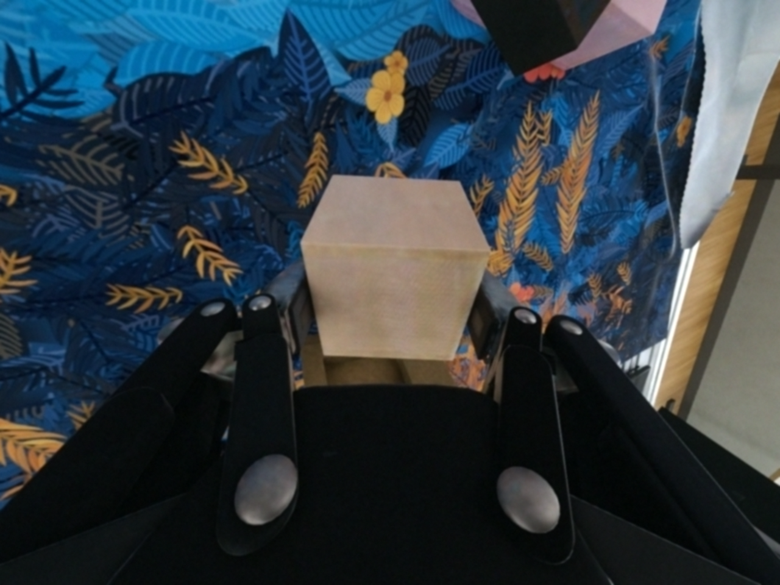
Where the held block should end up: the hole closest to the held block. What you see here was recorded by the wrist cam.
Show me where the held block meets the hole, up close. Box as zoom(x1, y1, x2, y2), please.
zoom(150, 190, 500, 540)
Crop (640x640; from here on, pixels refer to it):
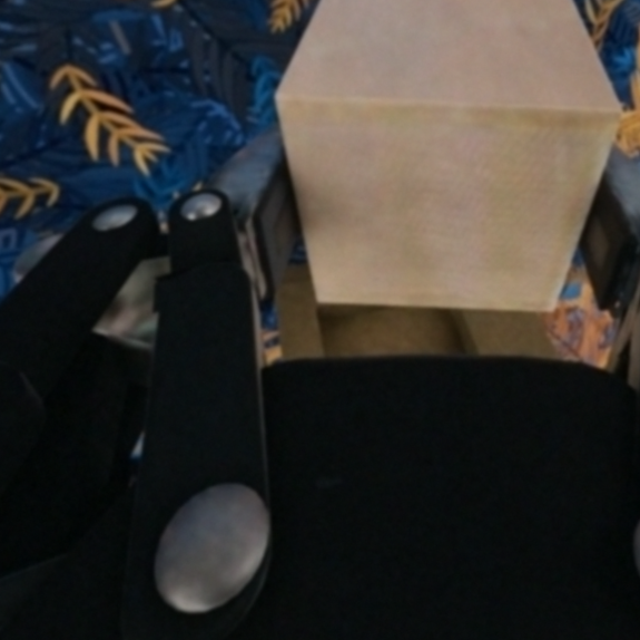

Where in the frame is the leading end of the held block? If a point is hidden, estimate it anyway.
(437, 223)

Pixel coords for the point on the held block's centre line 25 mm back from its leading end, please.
(442, 156)

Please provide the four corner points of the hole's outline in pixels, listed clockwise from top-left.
(315, 307), (450, 281), (501, 410), (342, 457)

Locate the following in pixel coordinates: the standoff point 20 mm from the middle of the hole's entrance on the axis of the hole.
(410, 331)

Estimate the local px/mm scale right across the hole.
2.5

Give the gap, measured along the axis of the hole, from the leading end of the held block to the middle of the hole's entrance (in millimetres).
81.8

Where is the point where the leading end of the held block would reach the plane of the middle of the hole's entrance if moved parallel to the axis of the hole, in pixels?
(405, 355)

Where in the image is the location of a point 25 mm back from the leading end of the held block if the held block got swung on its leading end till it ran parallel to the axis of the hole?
(453, 159)

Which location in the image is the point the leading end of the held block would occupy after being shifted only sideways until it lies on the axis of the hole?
(436, 224)

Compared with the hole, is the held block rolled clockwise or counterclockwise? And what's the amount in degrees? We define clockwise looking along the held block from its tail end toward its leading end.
20° clockwise

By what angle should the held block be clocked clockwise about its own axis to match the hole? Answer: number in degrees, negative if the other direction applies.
-20

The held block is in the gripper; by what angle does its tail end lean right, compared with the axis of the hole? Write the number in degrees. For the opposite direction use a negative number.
-7

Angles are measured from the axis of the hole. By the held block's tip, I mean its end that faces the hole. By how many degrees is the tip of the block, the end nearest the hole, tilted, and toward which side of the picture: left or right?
7° to the right

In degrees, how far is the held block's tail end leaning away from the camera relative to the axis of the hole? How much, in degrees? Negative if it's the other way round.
1

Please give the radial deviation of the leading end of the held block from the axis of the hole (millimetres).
0.8
